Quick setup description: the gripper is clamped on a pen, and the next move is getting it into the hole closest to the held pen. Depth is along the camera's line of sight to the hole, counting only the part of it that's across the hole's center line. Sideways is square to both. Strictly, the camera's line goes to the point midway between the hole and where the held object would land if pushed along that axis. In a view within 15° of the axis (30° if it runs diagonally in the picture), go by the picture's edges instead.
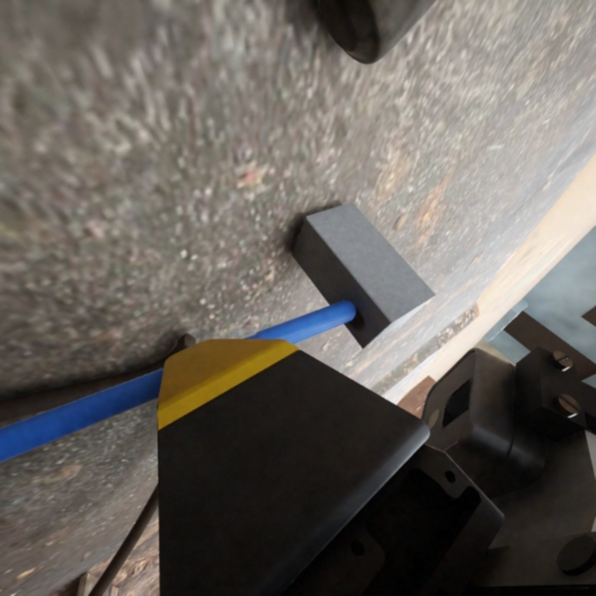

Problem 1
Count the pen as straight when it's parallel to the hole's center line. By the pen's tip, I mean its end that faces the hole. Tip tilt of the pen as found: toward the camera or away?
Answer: As found, the tip is tilted 2° toward the camera.
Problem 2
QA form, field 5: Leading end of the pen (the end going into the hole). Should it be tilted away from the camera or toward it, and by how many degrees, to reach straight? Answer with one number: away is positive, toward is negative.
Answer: 2°
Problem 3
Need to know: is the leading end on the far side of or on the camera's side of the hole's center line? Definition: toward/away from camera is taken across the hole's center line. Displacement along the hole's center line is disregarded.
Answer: camera's side
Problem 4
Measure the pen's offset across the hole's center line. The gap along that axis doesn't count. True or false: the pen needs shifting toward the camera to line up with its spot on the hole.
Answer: False
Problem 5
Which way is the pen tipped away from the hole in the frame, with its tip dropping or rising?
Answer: dropping
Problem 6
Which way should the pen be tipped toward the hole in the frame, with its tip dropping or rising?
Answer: rising
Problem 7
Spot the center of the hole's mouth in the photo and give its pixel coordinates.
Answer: (355, 318)
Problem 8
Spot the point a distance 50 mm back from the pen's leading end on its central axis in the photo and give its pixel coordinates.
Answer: (240, 351)
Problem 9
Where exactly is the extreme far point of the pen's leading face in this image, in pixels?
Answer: (345, 312)
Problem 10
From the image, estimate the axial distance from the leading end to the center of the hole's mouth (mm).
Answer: 1.3 mm
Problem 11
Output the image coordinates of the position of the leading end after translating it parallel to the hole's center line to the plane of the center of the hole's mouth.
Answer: (352, 308)
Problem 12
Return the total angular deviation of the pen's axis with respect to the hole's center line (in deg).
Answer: 6°
